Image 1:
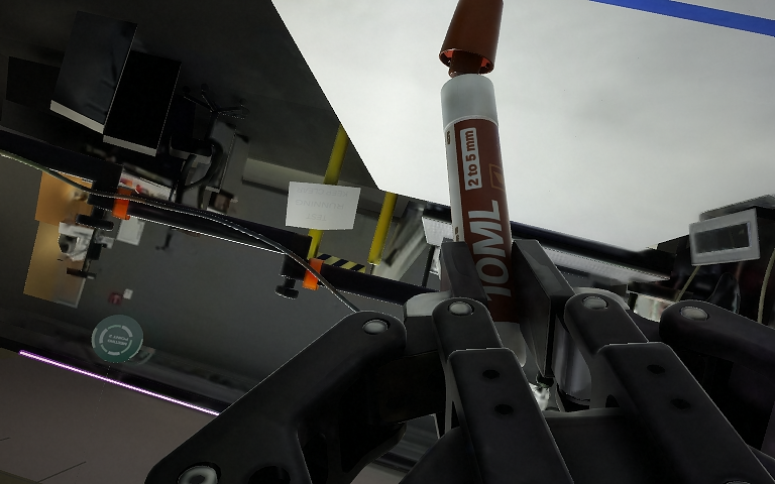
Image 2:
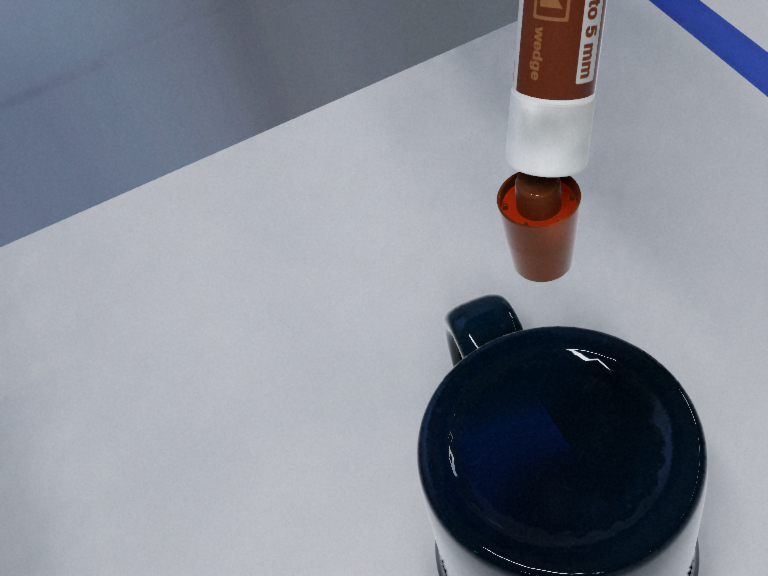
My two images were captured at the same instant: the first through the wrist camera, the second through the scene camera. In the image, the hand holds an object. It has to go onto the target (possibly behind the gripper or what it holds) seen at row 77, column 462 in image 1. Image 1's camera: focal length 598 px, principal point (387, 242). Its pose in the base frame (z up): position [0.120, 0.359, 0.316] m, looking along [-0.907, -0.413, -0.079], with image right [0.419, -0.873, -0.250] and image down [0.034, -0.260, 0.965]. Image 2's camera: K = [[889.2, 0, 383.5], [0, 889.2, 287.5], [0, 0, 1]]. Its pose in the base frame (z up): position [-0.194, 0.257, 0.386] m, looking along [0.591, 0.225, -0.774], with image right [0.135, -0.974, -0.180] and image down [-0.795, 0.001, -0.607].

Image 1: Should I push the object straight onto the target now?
No. Swing the object's rear end 16.6° to the left and 17.0° away from the viewer, pivoting on its leading end. Shift the object 3 mm to the left and 1 mm away from the viewer. Then slide it straight on.
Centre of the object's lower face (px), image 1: (466, 89)
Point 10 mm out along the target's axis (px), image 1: (455, 105)
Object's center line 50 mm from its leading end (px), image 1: (481, 227)
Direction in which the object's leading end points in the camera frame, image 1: [-0.04, -0.93, 0.37]
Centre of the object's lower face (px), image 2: (545, 161)
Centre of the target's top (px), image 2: (537, 180)
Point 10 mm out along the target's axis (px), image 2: (535, 147)
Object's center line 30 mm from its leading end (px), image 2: (560, 24)
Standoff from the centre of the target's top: 4 mm
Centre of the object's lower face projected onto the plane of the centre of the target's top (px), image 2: (546, 174)
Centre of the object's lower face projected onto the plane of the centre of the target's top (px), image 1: (469, 78)
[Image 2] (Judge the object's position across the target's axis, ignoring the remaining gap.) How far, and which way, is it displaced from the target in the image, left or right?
2 mm right
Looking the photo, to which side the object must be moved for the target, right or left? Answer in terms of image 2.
Left
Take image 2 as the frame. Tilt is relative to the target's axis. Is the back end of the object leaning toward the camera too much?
No
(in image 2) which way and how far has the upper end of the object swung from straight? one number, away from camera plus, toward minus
+22.1°
